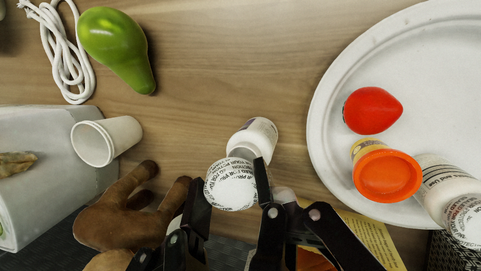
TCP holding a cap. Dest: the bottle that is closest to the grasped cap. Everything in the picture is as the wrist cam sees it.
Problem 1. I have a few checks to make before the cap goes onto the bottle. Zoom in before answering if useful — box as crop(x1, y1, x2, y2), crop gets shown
crop(180, 120, 290, 230)
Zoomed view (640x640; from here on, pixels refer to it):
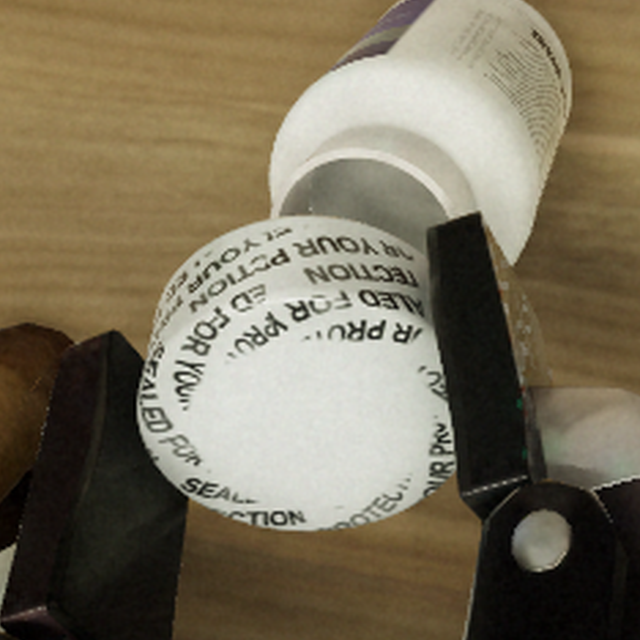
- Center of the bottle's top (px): (365, 244)
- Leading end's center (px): (306, 326)
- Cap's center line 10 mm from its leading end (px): (305, 384)
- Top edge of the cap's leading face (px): (304, 207)
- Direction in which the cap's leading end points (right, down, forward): [-0.02, -0.54, 0.84]
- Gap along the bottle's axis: 33 mm
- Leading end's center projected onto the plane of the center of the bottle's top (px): (373, 220)
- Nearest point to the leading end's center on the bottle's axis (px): (297, 353)

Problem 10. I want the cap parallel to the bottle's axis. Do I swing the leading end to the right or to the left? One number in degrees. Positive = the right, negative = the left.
+17

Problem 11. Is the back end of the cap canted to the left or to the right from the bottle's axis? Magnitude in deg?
Right, 17 degrees

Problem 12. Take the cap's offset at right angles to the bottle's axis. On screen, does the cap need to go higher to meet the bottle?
No

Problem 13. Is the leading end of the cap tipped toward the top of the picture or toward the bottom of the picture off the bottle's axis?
Up

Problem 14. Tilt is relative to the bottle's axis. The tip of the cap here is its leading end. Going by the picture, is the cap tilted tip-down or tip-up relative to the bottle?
tip-up
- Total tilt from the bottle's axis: 22 degrees
